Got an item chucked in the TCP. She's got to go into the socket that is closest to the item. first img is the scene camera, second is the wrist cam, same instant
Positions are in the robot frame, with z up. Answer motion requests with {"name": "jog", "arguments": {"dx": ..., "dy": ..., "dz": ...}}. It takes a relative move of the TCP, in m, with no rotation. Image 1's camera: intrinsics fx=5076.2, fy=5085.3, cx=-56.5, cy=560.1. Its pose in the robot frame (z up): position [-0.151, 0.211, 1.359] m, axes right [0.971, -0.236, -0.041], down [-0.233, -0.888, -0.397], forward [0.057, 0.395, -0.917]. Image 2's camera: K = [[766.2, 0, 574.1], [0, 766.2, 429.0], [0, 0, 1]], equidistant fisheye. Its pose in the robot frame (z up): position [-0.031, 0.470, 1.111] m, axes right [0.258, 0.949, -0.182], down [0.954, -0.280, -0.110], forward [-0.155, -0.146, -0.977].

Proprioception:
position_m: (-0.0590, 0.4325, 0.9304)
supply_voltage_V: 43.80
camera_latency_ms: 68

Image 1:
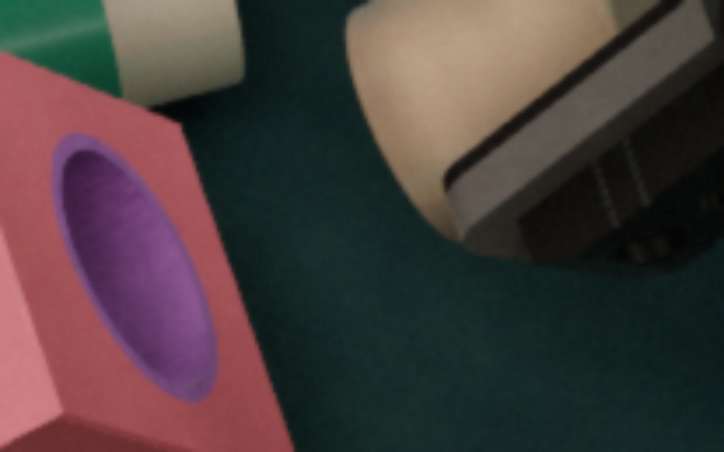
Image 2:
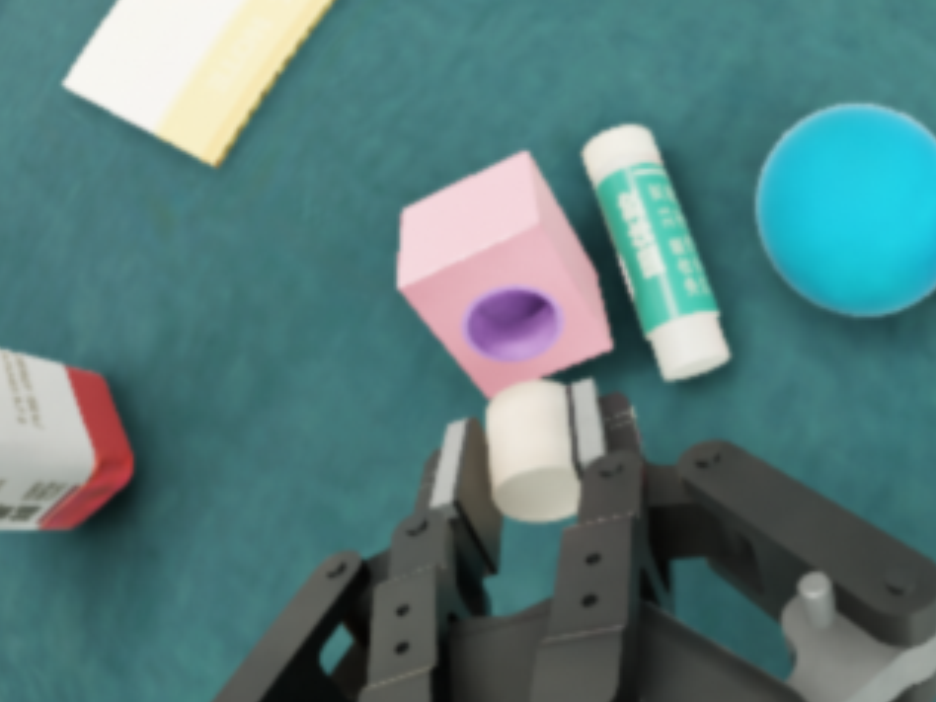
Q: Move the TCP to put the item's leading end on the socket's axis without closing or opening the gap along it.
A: {"name": "jog", "arguments": {"dx": -0.0022, "dy": -0.0021, "dz": 0.0037}}
